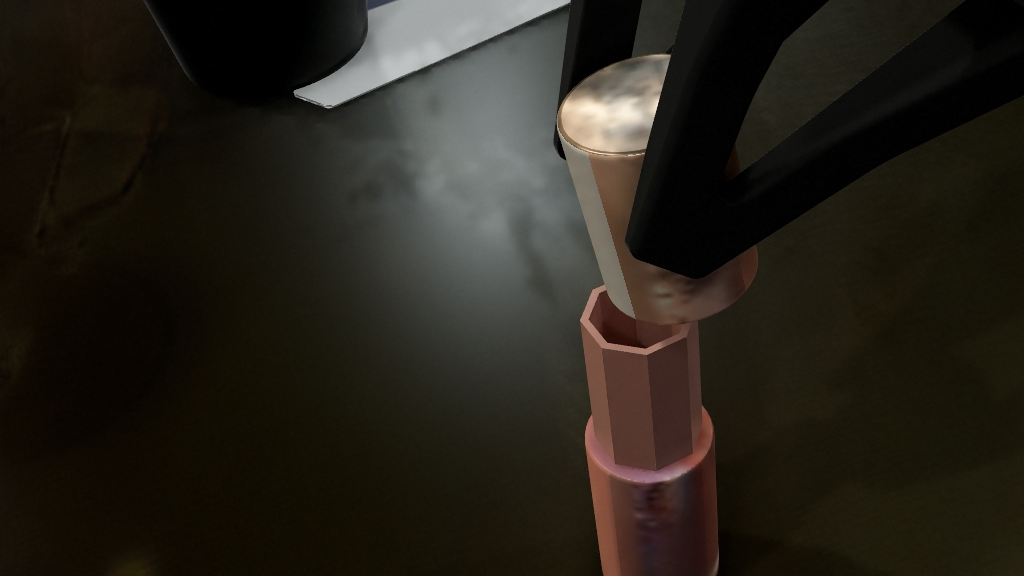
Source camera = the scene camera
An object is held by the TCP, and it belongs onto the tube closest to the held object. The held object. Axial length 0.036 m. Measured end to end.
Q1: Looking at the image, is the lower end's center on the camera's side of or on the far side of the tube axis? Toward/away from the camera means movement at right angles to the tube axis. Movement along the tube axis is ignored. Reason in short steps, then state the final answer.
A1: Lower end at (681, 272), tube at (638, 312)
Gap along the axis ≈ 12.9 mm
Pushed straight on, it lands at (684, 325)
Its miss has a component of 16.1 px towards the camera
Scale that way ≈ 4.02 px/mm
Offset = 16.1 / 4.02 = 4.0 mm
Answer: camera's side
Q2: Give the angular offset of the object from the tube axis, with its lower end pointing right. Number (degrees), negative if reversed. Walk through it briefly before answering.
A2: Lower end at (681, 272)
30 mm back along its center line: (645, 131)
If it were straight, that would be at (673, 129)
The difference has a component of 27.8 px left
At about 6.53 px/mm, that's 27.8 / 6.53 = 4.3 mm
Its tail end leans asin(4.3 / 30) = 8° that way, so its lower end points right
Answer: 8
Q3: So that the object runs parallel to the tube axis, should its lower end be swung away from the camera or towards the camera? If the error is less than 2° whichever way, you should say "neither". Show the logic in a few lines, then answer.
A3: If it were straight, the object would be seen about 47° from end-on
It's seen about 48° from end-on
Its tail end leans 48 - 47 = 1° away from the camera, so its lower end points towards the camera
Answer: neither
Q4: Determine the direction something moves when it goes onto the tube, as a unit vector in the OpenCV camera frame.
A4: [0.12, 0.72, 0.68]
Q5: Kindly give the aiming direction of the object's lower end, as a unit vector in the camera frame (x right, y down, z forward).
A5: [0.26, 0.72, 0.65]
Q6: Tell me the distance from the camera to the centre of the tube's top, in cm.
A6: 24.7 cm
